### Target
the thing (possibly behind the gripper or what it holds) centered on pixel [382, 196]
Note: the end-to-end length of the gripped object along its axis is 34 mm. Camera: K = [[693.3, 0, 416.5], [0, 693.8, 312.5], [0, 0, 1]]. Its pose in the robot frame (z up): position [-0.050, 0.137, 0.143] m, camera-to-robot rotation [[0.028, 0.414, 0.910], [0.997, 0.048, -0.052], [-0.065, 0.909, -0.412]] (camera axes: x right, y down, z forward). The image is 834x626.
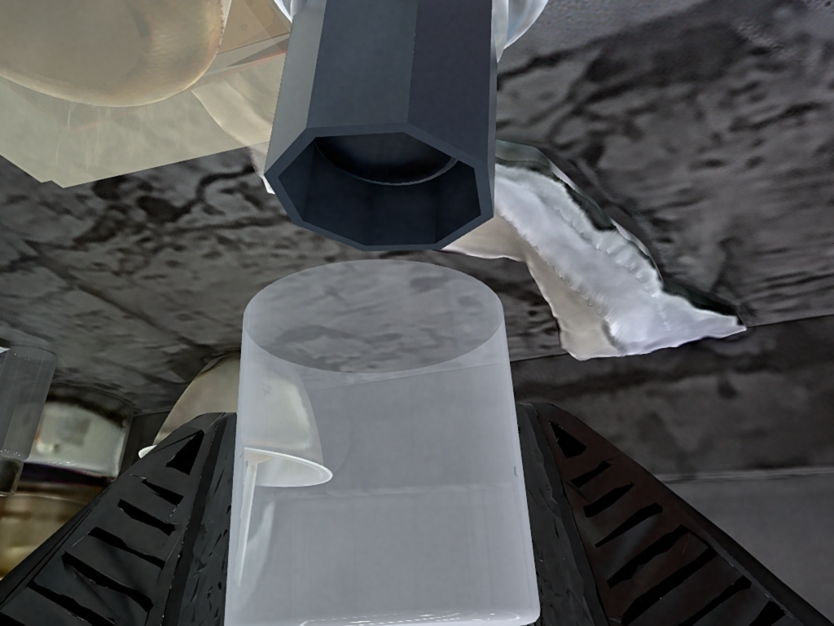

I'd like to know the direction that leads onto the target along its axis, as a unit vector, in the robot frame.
[0.00, 0.00, -1.00]
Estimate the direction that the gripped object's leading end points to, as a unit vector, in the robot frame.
[0.03, -0.12, -0.99]
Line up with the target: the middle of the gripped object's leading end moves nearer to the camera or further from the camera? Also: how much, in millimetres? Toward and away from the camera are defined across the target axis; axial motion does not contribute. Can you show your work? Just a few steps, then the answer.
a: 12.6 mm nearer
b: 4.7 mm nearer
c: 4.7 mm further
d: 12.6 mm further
Leading end at (375, 325), target at (382, 196)
Gap along the axis ≈ 10.3 mm
Pushed straight on, it lands at (382, 252)
Its miss has a component of 55.0 px further from the camera
Scale that way ≈ 4.35 px/mm
Offset = 55.0 / 4.35 = 12.6 mm
So: a
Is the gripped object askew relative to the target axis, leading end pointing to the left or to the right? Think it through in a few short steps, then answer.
Leading end at (375, 325)
30 mm back along its center line: (383, 588)
If it were straight, that would be at (349, 588)
The difference has a component of 33.7 px to the right
At about 9.64 px/mm, that's 33.7 / 9.64 = 3.5 mm
Its back end leans asin(3.5 / 30) = 7° that way, so its leading end points to the left
So: left
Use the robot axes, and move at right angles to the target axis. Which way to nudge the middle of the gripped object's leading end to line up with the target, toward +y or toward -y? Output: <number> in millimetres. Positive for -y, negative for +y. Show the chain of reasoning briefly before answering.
Move to the right ≈ -0.7 mm, along [0.13, 0.99, 0.00]
Move further from the camera ≈ -12.7 mm, along [0.99, -0.13, 0.00]
y: -0.7 × 0.99 + -12.7 × -0.13 = 1.0 mm
So: -1.0
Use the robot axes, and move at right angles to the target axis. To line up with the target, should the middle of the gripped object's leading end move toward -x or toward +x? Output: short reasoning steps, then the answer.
Move to the right ≈ -0.7 mm, along [0.13, 0.99, 0.00]
Move further from the camera ≈ -12.7 mm, along [0.99, -0.13, 0.00]
x: -0.7 × 0.13 + -12.7 × 0.99 = -12.7 mm
So: -x
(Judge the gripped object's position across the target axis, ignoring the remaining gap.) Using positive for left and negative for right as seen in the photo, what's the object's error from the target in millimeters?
-0.7 mm
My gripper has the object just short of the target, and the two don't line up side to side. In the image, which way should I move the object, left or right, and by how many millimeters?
Left, 0.7 mm
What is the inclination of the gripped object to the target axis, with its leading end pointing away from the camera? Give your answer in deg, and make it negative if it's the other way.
3
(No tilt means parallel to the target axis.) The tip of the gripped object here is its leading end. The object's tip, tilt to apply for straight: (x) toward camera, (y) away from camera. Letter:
x
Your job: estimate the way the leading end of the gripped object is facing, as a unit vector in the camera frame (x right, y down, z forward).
[-0.06, -0.89, 0.44]
